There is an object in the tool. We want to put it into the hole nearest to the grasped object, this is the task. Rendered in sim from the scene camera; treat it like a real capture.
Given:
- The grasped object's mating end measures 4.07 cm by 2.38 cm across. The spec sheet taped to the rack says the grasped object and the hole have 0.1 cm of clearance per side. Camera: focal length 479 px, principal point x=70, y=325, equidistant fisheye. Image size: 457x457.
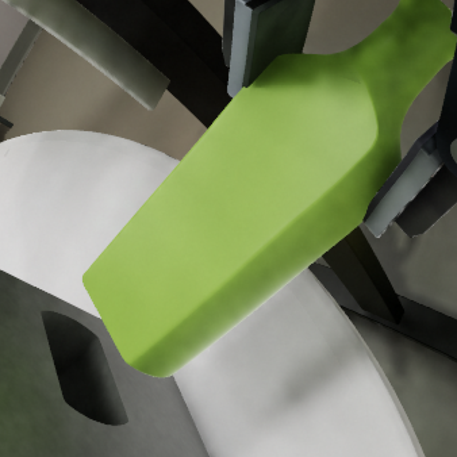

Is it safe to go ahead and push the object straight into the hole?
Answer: No. Tilt the object's back end 4 degrees farther from the camera, pivoting on its leading end. Twist it 14 degrees clockwise, as seen from its back end. Then slide it straight in.
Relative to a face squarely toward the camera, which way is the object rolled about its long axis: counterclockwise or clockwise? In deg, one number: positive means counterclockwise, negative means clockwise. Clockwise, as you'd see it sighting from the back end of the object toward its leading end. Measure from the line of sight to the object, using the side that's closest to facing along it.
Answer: -30
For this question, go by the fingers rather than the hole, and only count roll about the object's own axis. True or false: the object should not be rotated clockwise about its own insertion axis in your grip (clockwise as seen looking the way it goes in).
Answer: True
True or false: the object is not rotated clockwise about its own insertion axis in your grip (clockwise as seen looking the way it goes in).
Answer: False
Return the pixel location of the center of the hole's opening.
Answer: x=83, y=365
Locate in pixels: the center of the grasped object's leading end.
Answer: x=127, y=324
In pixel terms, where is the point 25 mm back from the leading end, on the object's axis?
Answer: x=190, y=265
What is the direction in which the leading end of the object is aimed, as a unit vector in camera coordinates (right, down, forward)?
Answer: [-0.61, 0.62, 0.50]
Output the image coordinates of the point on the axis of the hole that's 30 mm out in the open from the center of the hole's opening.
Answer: x=154, y=299
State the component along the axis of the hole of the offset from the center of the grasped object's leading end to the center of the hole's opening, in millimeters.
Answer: 19
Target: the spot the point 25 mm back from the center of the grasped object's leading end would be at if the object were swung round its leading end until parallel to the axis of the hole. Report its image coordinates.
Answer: x=191, y=264
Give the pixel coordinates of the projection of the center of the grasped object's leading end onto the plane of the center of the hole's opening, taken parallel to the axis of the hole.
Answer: x=83, y=365
